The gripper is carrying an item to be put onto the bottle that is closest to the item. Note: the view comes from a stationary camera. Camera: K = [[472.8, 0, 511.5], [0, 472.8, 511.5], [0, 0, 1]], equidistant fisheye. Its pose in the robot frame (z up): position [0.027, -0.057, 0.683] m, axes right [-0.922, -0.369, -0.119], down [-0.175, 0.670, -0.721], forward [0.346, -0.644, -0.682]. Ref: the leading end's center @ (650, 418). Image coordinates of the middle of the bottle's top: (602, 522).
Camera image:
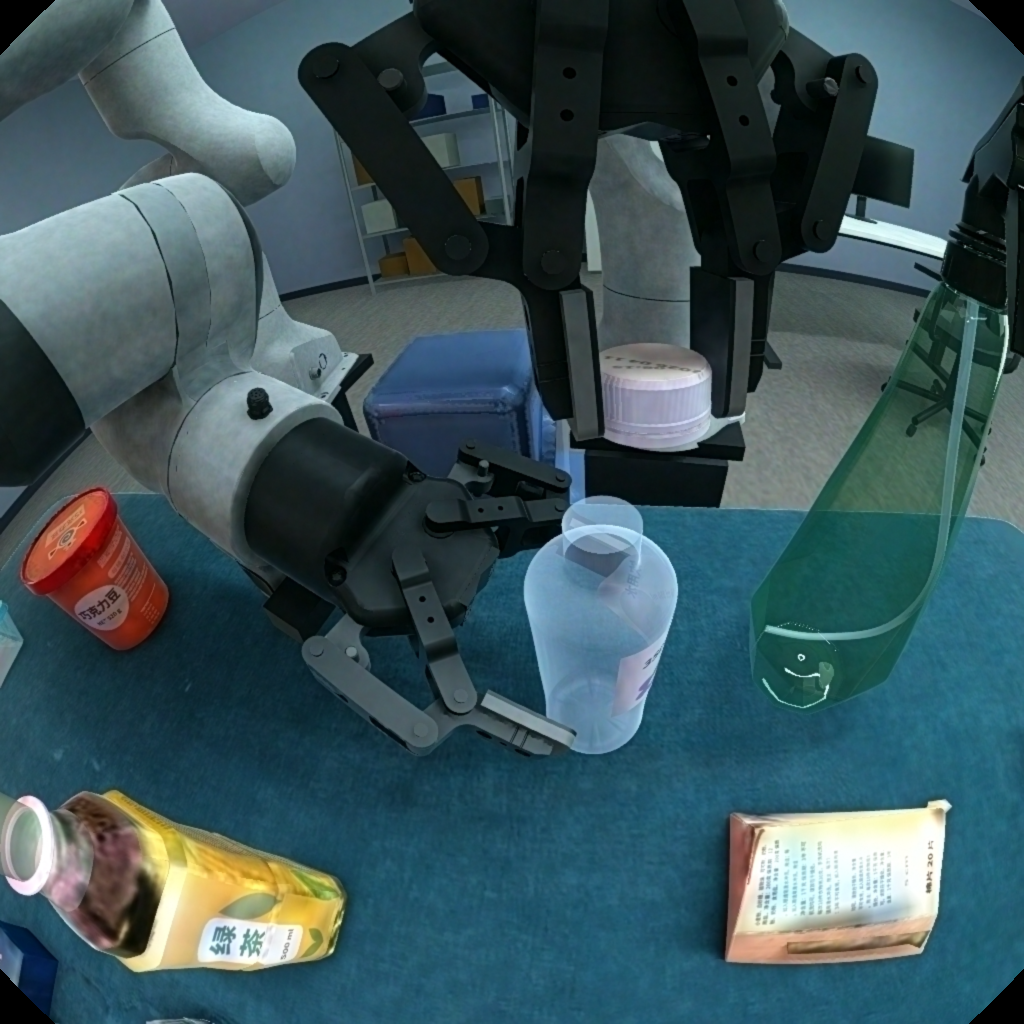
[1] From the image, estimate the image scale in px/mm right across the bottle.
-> 3.3
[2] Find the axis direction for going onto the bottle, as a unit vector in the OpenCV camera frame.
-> [0.12, 0.72, 0.68]
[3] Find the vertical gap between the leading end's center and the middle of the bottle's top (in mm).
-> 32.9
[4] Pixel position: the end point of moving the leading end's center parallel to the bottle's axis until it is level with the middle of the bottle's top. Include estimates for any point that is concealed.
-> (643, 507)
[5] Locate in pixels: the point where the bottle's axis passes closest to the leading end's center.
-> (603, 433)
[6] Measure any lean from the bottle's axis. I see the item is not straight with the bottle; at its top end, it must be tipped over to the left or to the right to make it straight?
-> It must be tipped to the right.
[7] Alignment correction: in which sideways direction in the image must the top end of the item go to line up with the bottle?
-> Right
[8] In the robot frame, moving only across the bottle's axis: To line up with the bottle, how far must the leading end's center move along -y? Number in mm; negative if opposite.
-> -10.0
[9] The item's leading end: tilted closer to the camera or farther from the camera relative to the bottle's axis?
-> closer
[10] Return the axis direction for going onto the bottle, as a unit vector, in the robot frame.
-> [0.00, 0.00, -1.00]
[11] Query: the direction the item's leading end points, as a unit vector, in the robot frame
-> [-0.07, 0.10, -0.99]
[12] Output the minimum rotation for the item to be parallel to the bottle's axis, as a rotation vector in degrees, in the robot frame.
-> [-6, -4, 0]
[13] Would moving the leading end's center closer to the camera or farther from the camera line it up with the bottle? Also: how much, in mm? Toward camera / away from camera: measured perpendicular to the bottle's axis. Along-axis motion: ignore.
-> 8.1 mm closer
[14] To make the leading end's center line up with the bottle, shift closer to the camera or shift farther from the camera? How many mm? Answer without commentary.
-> 8.1 mm closer
